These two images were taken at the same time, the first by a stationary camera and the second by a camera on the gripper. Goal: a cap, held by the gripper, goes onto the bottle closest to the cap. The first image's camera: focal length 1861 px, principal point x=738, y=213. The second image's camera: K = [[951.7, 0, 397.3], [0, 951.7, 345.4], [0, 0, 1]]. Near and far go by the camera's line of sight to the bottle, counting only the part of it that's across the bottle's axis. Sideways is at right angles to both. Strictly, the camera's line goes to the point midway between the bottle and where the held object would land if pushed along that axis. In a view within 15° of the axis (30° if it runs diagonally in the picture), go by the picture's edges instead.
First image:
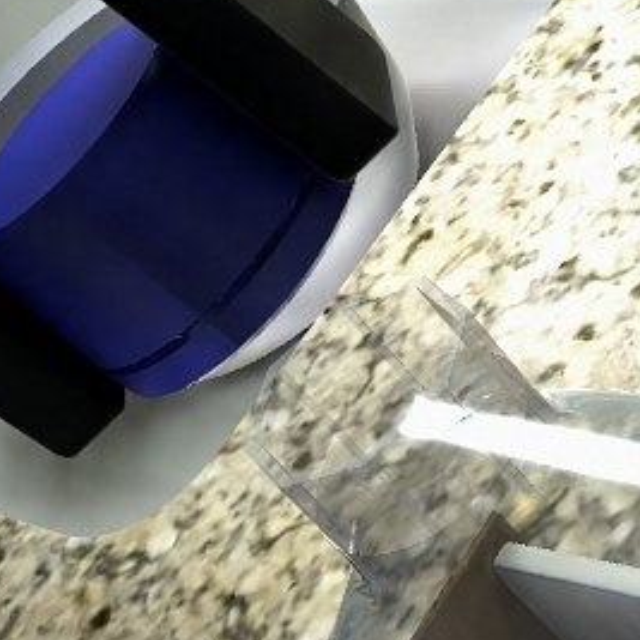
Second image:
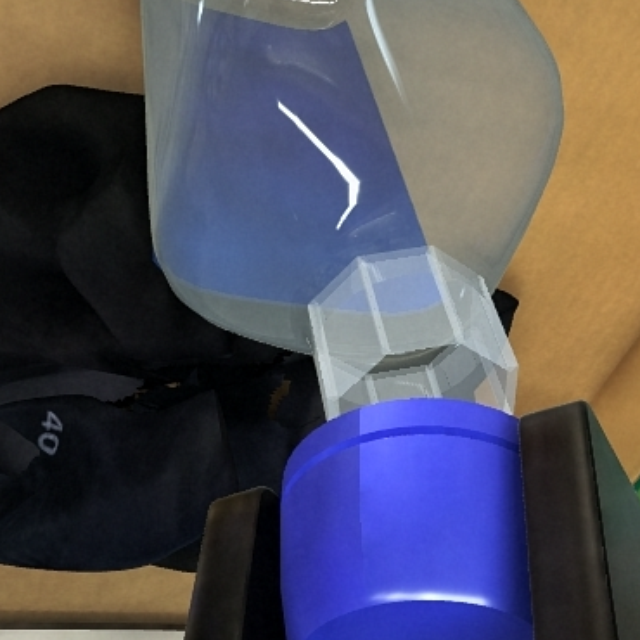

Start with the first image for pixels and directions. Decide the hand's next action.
Tilt the cap's back end 9° right and 8° towards the camera, pivoting on its leading end. Shift the cap 5.1 mm towards the camera. Then guide it straight on.

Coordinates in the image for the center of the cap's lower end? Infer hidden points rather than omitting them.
x=248, y=261

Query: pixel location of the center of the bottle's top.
x=353, y=376

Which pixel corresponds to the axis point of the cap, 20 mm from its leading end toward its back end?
x=78, y=131

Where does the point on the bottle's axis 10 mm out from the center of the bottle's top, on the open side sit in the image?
x=291, y=310

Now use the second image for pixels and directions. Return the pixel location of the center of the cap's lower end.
x=422, y=482

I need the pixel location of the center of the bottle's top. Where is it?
x=423, y=407

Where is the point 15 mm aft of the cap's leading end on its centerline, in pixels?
x=424, y=603

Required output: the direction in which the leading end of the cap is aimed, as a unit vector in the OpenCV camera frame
[0.00, -0.72, 0.69]

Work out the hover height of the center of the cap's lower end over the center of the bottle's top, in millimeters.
14.2 mm

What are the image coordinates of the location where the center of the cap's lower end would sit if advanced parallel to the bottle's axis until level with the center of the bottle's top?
x=397, y=391

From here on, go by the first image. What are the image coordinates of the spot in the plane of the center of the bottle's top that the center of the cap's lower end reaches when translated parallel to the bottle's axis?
x=335, y=355
